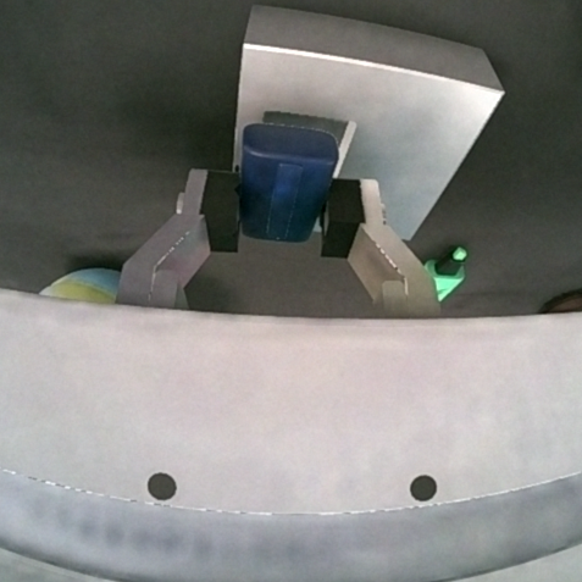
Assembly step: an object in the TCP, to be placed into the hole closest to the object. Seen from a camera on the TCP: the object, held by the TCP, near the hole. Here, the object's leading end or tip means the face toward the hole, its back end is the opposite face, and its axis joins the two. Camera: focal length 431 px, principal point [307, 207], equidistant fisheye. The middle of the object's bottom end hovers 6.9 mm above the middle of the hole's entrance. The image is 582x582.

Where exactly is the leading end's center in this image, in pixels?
[282, 171]
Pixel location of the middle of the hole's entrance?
[299, 162]
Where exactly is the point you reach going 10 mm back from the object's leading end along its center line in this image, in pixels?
[280, 198]
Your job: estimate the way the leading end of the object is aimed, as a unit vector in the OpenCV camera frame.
[0.00, -0.78, 0.63]
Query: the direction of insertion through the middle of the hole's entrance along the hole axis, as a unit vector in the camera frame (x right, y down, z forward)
[0.00, -0.81, 0.59]
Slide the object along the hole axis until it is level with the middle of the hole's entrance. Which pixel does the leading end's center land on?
[283, 154]
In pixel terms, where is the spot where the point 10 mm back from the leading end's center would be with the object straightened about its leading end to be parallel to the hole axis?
[280, 198]
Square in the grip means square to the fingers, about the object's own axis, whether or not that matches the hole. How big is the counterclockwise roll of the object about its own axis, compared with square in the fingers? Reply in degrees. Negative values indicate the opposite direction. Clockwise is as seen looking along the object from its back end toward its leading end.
-3
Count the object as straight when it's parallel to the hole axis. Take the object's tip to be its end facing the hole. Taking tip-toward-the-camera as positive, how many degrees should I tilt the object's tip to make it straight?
2 degrees
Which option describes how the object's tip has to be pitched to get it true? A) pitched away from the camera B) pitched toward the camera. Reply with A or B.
B
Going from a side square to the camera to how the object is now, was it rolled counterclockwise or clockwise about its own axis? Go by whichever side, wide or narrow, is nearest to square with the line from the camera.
Clockwise
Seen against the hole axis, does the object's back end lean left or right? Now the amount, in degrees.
0°
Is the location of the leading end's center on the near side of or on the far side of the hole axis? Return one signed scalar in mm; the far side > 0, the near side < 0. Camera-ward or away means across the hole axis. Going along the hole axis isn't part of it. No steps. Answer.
-3.4
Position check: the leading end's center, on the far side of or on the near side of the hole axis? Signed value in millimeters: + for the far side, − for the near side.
-3.4
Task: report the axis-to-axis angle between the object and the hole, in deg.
2
